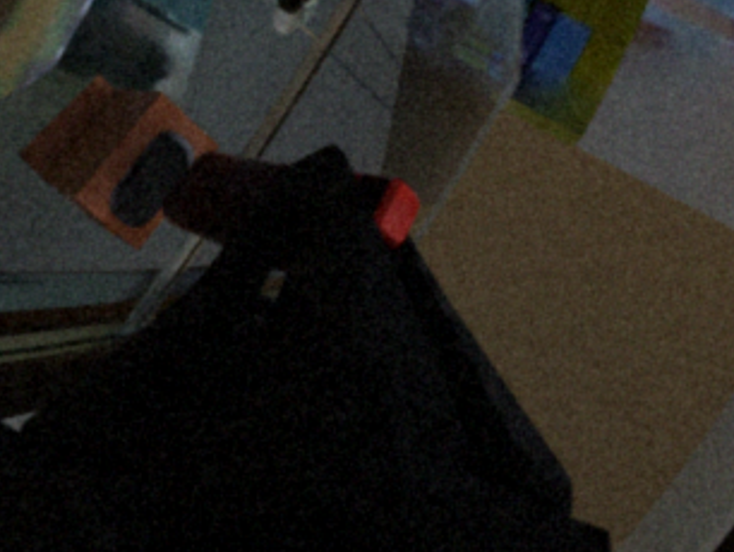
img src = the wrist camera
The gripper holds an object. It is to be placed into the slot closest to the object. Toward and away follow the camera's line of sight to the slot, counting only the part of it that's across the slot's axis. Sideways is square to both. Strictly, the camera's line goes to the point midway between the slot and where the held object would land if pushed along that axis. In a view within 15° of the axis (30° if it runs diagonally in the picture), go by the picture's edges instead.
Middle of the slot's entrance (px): [152, 179]
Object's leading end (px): [191, 187]
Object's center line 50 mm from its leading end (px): [291, 216]
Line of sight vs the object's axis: 26.1°
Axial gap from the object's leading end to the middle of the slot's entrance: 10.5 mm
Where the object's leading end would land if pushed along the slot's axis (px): [176, 182]
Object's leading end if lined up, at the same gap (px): [167, 184]
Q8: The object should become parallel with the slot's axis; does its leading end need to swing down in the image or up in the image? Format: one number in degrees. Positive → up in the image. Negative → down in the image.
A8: 0.4
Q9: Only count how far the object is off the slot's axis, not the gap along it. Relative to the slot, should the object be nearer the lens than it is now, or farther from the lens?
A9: Nearer
